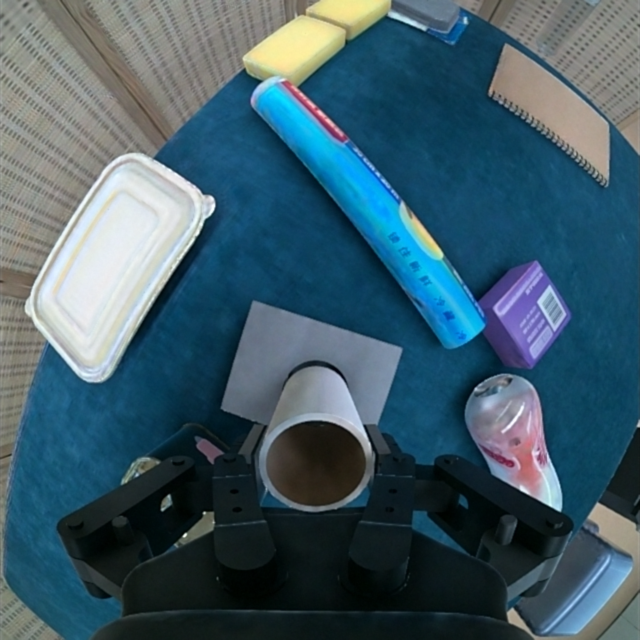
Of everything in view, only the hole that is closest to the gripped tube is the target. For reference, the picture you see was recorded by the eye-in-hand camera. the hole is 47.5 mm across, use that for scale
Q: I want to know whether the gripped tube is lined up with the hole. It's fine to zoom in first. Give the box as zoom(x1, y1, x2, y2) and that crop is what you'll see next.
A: zoom(220, 350, 380, 510)
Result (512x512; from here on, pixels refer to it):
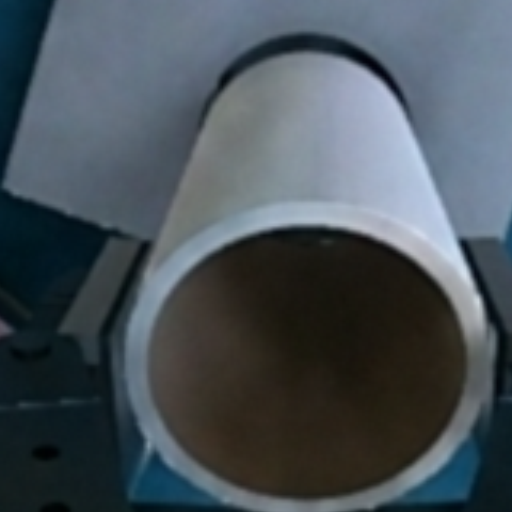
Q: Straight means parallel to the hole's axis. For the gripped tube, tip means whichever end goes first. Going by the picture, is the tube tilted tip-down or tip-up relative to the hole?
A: tip-up
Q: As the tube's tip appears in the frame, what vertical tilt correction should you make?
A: Tip tilted down
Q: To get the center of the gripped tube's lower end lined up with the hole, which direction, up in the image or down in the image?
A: up
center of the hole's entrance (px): (305, 140)
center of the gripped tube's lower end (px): (306, 158)
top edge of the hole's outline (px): (305, 32)
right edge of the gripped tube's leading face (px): (414, 157)
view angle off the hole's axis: 11°
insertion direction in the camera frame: [-0.01, 0.05, 1.00]
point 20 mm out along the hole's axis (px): (305, 158)
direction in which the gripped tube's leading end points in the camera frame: [-0.01, -0.03, 1.00]
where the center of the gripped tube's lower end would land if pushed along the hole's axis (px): (306, 154)
